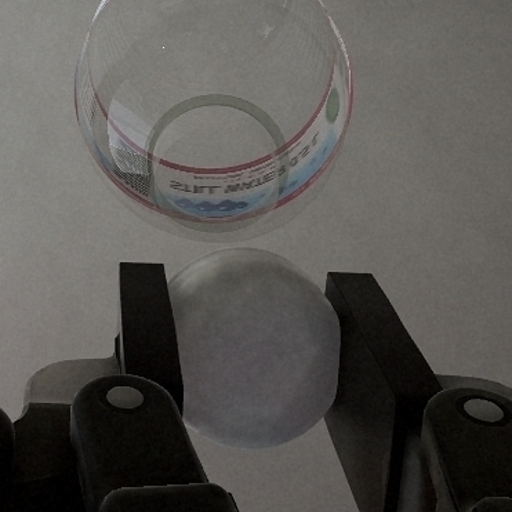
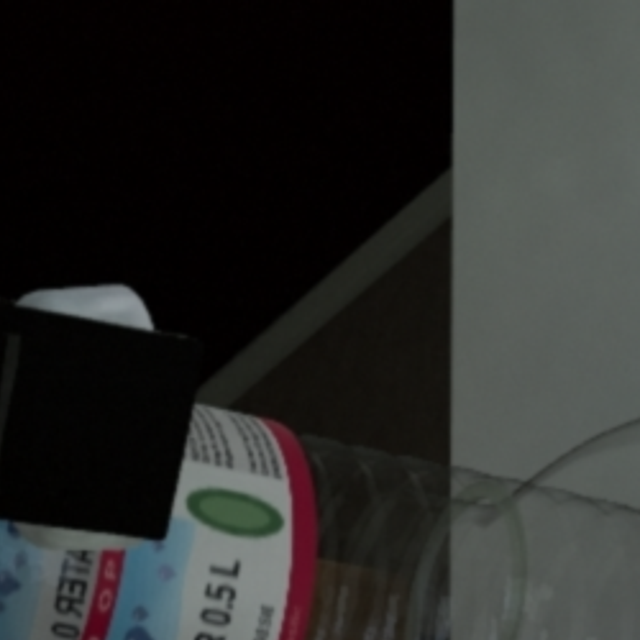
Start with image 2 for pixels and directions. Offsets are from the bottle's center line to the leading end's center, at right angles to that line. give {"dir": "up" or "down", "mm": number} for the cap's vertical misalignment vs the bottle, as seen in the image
{"dir": "up", "mm": 12.6}
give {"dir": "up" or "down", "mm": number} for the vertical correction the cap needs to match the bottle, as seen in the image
{"dir": "down", "mm": 12.6}
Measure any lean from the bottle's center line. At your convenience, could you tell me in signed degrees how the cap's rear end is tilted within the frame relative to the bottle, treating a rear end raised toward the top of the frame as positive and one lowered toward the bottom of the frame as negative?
-14°
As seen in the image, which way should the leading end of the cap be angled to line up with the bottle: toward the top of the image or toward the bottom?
bottom
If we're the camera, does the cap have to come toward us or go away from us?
toward us
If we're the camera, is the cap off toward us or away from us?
away from us
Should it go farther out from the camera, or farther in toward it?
Farther in toward the camera, 3.6 mm.
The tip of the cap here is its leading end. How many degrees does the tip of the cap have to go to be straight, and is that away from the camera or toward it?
5°, away from the camera
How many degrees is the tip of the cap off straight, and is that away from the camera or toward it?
5°, toward the camera
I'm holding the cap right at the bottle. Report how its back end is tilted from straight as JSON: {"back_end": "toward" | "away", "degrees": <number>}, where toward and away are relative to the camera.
{"back_end": "away", "degrees": 5}
